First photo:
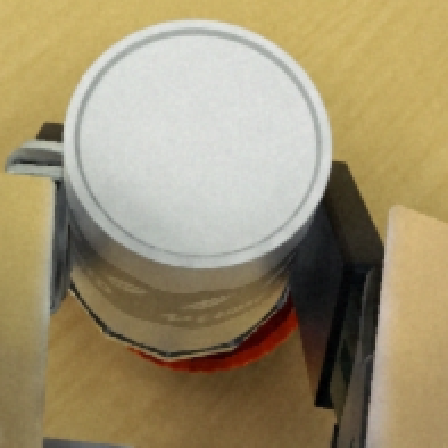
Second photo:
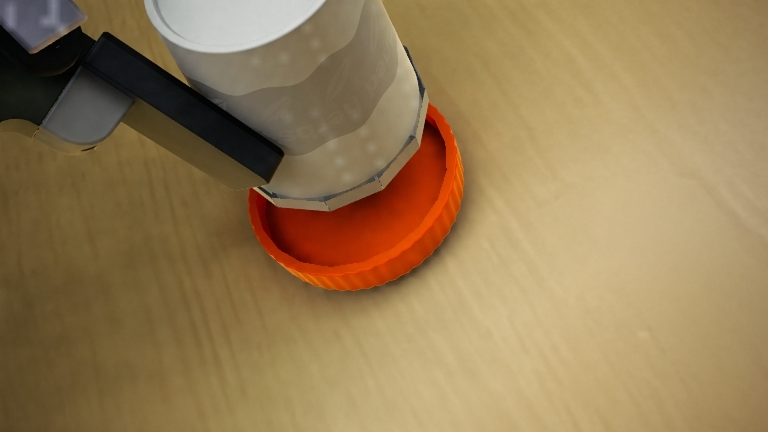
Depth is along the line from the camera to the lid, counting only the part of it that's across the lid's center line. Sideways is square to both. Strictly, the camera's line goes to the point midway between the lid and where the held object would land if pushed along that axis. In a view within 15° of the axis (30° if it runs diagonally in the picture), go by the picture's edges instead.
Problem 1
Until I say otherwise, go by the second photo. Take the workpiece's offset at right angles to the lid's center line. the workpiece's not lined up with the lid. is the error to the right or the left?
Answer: to the right
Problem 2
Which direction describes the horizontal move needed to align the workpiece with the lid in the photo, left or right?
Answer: Left
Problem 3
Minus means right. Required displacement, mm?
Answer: 2.9 mm
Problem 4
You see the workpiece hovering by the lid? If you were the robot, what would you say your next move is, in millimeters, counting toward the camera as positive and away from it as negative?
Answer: +4.1 mm
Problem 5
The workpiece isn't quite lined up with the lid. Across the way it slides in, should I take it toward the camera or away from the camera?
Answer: toward
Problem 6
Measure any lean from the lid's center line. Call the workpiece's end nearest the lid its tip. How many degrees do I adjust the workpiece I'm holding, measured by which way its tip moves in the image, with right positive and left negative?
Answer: 3°
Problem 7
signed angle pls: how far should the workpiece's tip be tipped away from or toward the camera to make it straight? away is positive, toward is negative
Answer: -6°
